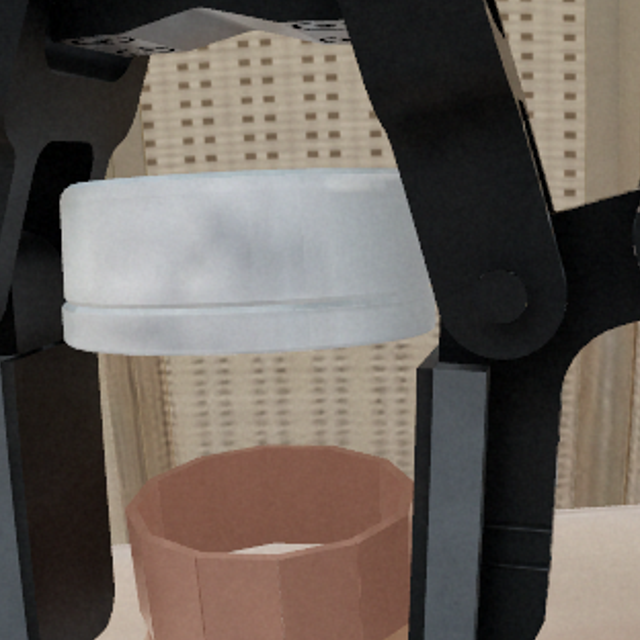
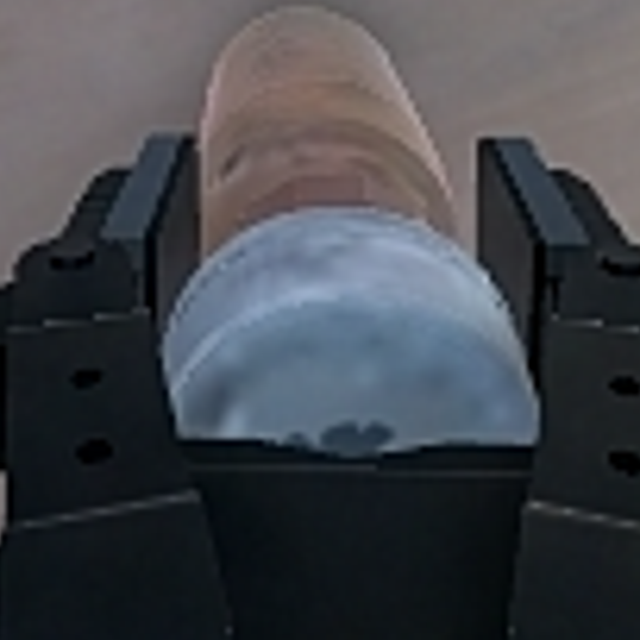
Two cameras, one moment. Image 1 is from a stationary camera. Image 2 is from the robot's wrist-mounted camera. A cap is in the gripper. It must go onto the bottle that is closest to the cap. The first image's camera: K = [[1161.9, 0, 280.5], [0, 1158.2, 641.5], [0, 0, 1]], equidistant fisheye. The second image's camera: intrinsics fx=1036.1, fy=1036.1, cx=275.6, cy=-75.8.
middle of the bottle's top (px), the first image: (270, 494)
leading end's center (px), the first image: (250, 329)
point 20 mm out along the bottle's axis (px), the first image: (259, 334)
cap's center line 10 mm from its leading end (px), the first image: (246, 239)
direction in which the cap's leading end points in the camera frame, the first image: [0.04, 0.92, 0.38]
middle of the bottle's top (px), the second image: (335, 326)
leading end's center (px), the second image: (340, 374)
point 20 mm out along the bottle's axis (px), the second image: (339, 396)
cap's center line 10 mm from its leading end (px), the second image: (343, 431)
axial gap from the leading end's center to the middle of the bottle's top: 21 mm
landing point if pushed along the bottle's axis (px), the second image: (335, 303)
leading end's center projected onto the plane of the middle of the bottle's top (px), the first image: (263, 505)
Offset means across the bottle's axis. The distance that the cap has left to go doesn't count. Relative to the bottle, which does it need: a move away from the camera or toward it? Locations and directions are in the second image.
away
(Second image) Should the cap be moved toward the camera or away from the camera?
away from the camera
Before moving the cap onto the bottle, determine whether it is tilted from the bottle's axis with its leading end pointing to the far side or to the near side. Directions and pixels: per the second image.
near side
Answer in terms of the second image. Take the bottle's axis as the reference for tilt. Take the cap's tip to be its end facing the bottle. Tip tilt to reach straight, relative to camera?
8° away from the camera.
